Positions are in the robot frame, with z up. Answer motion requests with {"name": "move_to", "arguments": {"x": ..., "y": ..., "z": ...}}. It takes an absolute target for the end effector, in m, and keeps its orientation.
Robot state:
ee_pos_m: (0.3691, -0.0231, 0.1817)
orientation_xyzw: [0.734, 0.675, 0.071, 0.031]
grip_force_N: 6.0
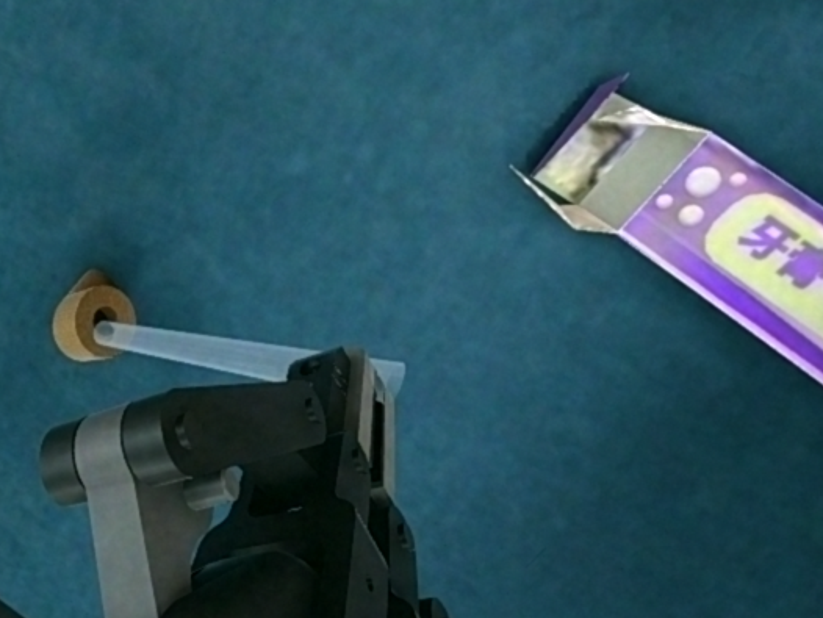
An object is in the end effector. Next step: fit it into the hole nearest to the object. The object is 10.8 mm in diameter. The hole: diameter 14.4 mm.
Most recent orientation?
[0.734, 0.675, 0.071, 0.031]

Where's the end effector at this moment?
(0.3691, -0.0231, 0.1817)

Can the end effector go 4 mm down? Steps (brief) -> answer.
Now at (0.3691, -0.0231, 0.1817)
Move by (0.0000, 0.0000, -0.0040)
x: 0.3691 + 0.0000 = 0.3691
y: -0.0231 + 0.0000 = -0.0231
z: 0.1817 - 0.0040 = 0.1777
Answer: {"name": "move_to", "arguments": {"x": 0.3691, "y": -0.0231, "z": 0.1777}}
